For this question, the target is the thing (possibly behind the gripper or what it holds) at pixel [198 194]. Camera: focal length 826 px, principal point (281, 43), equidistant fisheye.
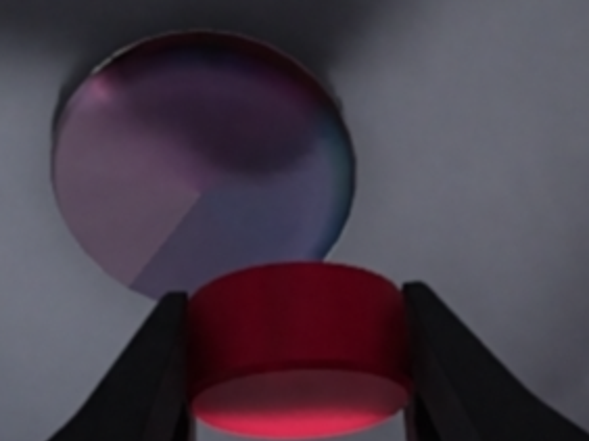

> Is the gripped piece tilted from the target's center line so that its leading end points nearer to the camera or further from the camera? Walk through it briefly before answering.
Leading end at (295, 312)
10 mm back along its center line: (298, 380)
If it were straight, that would be at (297, 359)
The difference has a component of 26.1 px further from the camera
At about 5.7 px/mm, that's 26.1 / 5.7 = 4.6 mm
Its rear end leans asin(4.6 / 10) = 27° that way, so its leading end points nearer to the camera
Answer: Nearer

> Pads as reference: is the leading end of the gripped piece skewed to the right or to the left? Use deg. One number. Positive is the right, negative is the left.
0

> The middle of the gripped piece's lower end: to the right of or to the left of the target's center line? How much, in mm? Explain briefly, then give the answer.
Leading end at (295, 312), target at (198, 194)
Gap along the axis ≈ 33.4 mm
Pushed straight on, it lands at (289, 195)
Its miss has a component of 91.0 px to the right
Scale that way ≈ 5.8 px/mm
Offset = 91.0 / 5.8 = 15.7 mm
Answer: 15.7 mm right

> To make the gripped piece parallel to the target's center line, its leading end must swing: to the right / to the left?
Right
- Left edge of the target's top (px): (54, 184)
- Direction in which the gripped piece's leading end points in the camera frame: [-0.03, -0.72, 0.69]
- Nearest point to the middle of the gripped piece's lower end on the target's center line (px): (181, 311)
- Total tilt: 27°
